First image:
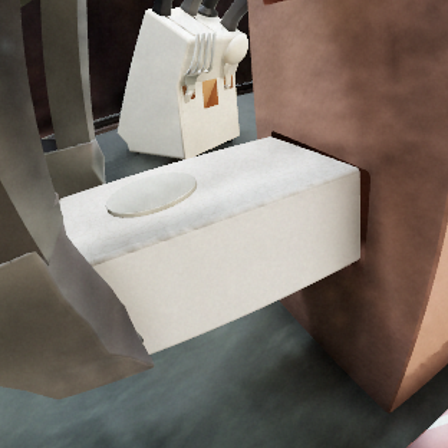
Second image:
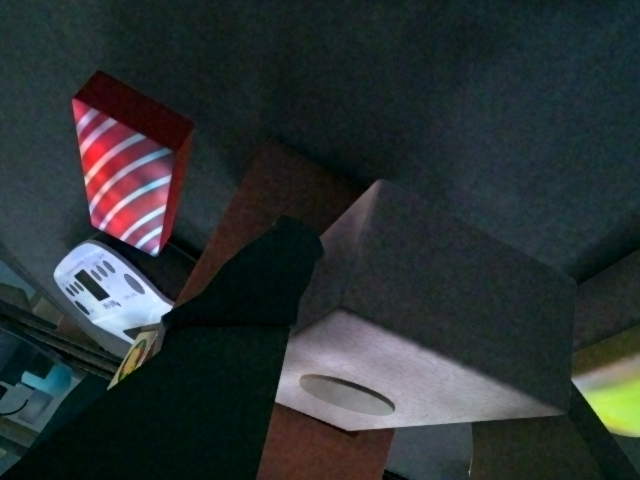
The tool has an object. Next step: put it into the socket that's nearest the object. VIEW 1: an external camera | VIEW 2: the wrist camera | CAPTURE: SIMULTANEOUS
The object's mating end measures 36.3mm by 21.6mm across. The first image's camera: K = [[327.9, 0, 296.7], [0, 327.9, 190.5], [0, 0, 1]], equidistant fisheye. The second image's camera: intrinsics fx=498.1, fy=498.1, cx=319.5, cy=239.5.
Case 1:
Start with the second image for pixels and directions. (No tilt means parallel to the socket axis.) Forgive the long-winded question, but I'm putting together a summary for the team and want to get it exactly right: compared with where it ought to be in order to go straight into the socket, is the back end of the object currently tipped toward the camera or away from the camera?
Away
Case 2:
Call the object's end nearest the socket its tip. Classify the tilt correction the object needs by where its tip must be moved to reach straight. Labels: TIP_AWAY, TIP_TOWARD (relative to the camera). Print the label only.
TIP_AWAY
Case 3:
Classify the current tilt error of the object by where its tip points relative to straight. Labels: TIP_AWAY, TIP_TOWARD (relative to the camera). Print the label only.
TIP_TOWARD
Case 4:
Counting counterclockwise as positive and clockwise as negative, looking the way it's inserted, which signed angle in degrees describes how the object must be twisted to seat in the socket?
-3°
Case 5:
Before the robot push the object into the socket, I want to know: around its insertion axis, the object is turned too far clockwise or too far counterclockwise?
Too far counterclockwise
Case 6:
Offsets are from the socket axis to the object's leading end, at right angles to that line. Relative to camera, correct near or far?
Far
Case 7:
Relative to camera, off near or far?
Near
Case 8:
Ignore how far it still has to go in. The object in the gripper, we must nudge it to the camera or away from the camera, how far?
Away from the camera, 3 mm.
